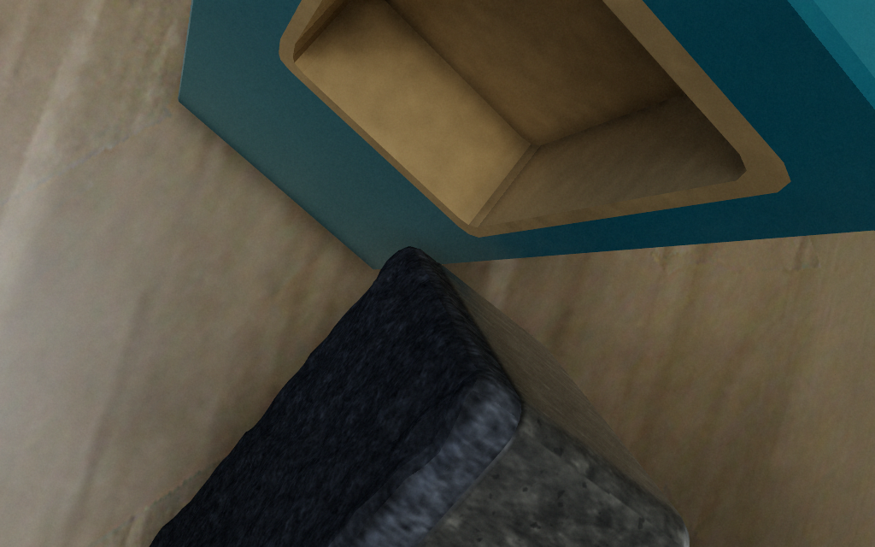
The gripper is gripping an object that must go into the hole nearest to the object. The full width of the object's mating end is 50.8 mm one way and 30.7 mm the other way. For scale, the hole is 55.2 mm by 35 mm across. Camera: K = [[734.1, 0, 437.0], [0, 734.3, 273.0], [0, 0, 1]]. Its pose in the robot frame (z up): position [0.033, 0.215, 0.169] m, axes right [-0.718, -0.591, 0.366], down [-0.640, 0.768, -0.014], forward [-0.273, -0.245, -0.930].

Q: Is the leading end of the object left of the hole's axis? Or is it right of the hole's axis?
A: Right
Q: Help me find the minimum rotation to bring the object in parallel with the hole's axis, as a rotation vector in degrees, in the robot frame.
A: [21, 0, -3]
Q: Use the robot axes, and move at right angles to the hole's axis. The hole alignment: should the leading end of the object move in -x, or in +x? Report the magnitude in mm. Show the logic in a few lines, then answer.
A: Move right ≈ -23.6 mm, along [-0.95, 0.00, 0.32]
Move away from the camera ≈ -16.6 mm, along [-0.32, 0.00, -0.95]
x: -23.6 × -0.95 + -16.6 × -0.32 = 27.7 mm
Answer: +x, 27.7 mm
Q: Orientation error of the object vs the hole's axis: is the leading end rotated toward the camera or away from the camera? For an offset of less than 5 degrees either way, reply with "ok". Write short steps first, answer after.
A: If it were straight, the object would be seen about 77° from end-on
It's seen about 97° from end-on
Its tail end leans 97 - 77 = 20° away from the camera, so its leading end points toward the camera
Answer: Toward
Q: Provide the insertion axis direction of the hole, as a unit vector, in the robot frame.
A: [0.00, -1.00, 0.00]
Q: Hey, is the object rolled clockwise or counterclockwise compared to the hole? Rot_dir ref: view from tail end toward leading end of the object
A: Clockwise
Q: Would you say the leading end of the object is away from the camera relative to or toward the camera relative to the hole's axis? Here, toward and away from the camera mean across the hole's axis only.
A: Away
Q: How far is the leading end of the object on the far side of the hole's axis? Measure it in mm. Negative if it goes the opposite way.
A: +16.6
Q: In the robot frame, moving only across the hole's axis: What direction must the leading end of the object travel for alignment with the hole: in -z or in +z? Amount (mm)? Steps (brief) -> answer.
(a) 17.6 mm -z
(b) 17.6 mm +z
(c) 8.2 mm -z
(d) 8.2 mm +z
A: Move right ≈ -23.6 mm, along [-0.95, 0.00, 0.32]
Move away from the camera ≈ -16.6 mm, along [-0.32, 0.00, -0.95]
z: -23.6 × 0.32 + -16.6 × -0.95 = 8.2 mm
Answer: d
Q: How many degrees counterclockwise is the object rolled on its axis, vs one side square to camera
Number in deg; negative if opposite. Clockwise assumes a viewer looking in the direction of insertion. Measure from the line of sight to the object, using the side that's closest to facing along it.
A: -28
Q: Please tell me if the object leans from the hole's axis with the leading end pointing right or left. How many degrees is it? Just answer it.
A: Right, 3 degrees
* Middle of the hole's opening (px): (459, 101)
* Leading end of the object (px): (527, 357)
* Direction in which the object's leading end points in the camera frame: [0.64, -0.76, -0.12]
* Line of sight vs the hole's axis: 65 degrees
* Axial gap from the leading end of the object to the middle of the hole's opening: 13.8 mm
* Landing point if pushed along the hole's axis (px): (588, 270)
